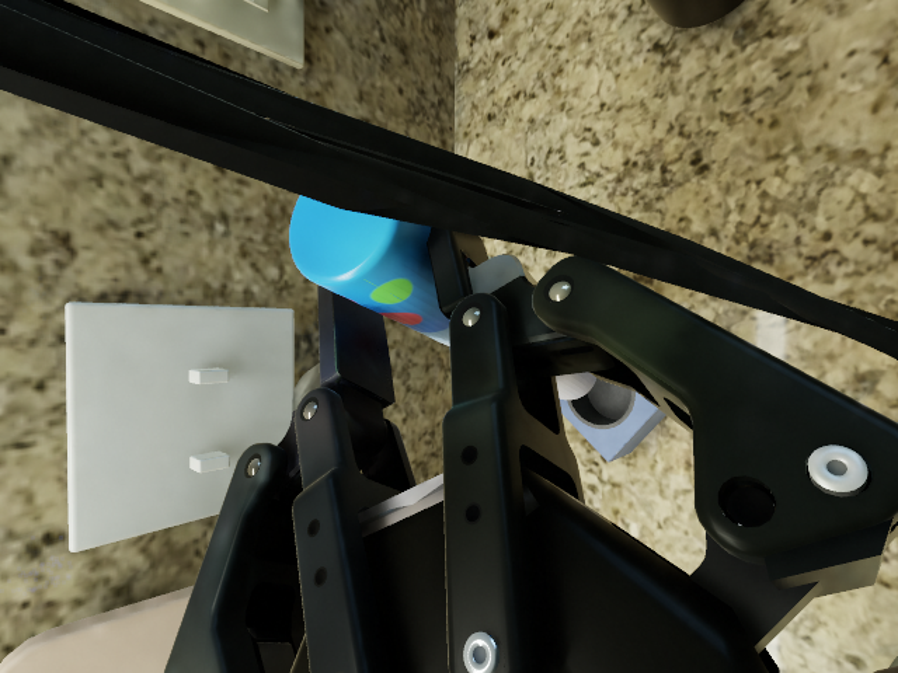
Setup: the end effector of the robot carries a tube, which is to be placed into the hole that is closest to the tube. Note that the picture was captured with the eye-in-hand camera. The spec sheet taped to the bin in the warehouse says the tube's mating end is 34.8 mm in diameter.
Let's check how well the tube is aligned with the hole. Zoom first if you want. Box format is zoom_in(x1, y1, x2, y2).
zoom_in(490, 270, 690, 470)
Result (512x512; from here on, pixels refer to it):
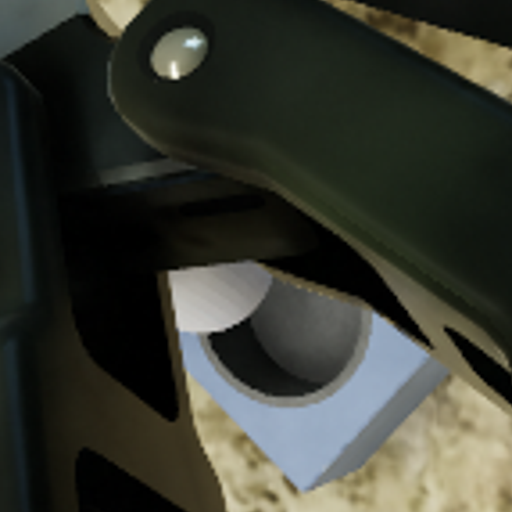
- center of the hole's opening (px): (278, 310)
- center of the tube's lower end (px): (203, 261)
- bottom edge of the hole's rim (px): (295, 397)
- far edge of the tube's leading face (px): (133, 269)
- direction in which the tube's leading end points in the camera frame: [0.46, 0.22, 0.86]
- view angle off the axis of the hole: 27°
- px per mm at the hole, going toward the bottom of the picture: 4.3
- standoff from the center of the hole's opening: 0.010 m
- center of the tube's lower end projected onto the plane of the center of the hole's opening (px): (222, 258)
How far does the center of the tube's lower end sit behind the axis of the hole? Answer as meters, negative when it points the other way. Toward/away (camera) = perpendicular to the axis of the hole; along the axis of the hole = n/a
0.012
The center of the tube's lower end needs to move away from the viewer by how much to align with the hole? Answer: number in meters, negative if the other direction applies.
-0.012
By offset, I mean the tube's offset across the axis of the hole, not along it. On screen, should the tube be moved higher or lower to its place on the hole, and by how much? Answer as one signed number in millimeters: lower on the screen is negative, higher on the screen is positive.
-14 mm
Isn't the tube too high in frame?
Yes
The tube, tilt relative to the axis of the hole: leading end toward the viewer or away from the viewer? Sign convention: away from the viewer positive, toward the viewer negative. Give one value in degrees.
17
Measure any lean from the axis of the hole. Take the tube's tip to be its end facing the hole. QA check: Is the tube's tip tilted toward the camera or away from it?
The tip is tilted 17° away from the camera.
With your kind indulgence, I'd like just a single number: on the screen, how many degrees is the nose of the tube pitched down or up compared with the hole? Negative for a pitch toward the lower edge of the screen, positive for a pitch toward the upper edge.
-10°
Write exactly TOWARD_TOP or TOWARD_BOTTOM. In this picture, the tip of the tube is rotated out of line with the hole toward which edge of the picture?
TOWARD_BOTTOM
